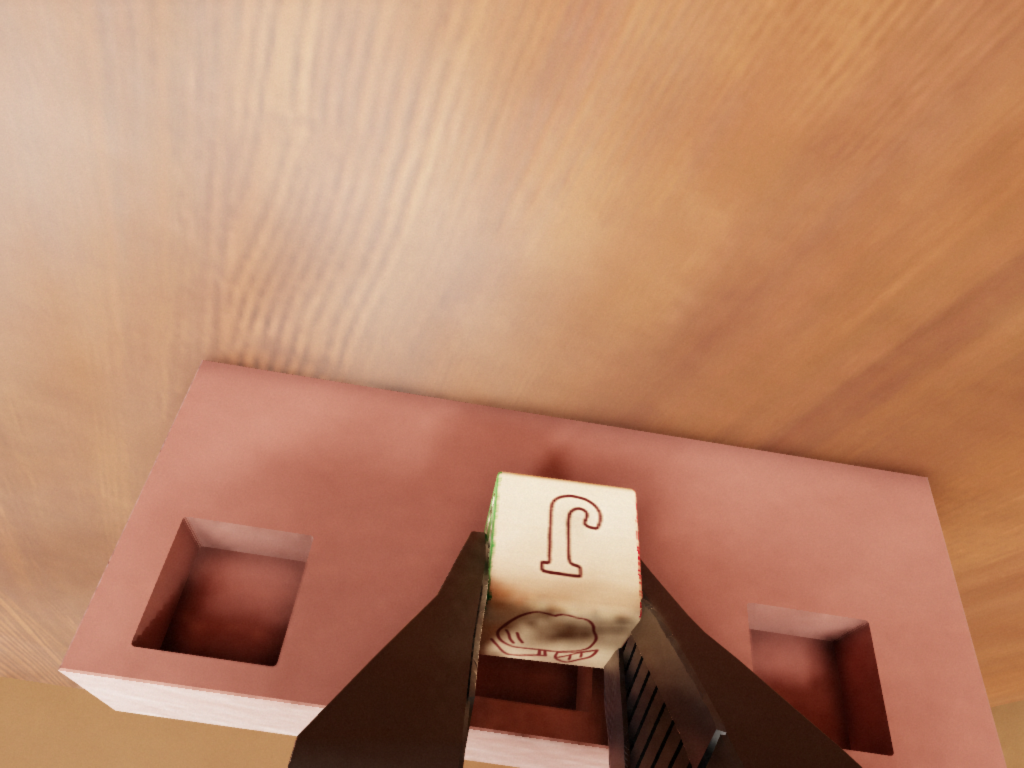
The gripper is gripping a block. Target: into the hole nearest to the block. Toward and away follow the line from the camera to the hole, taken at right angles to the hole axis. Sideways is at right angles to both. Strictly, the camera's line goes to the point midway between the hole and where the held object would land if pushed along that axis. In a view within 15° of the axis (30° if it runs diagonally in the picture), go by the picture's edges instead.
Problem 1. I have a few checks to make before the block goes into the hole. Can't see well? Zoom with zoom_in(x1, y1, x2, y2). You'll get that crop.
zoom_in(300, 388, 680, 768)
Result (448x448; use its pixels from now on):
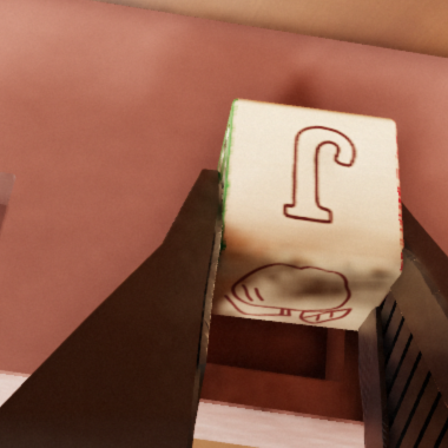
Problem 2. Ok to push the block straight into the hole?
No. Swing the block's rear end 5° to the near side, pivoting on its leading end. Shift the block 7.1 mm to the near side. Then slide it straight in.
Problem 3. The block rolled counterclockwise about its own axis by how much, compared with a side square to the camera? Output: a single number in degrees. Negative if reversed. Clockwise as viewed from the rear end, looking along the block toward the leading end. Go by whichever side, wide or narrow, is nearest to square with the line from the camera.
19
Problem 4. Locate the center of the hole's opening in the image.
[268, 288]
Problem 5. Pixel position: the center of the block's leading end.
[285, 249]
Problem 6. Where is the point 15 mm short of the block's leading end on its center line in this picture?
[299, 215]
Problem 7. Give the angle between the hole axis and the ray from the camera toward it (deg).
19°
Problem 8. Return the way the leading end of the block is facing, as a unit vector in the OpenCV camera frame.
[-0.14, 0.64, 0.75]
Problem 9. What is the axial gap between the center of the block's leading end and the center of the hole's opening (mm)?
3.8 mm
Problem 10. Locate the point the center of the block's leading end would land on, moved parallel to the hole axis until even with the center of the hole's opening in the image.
[281, 255]
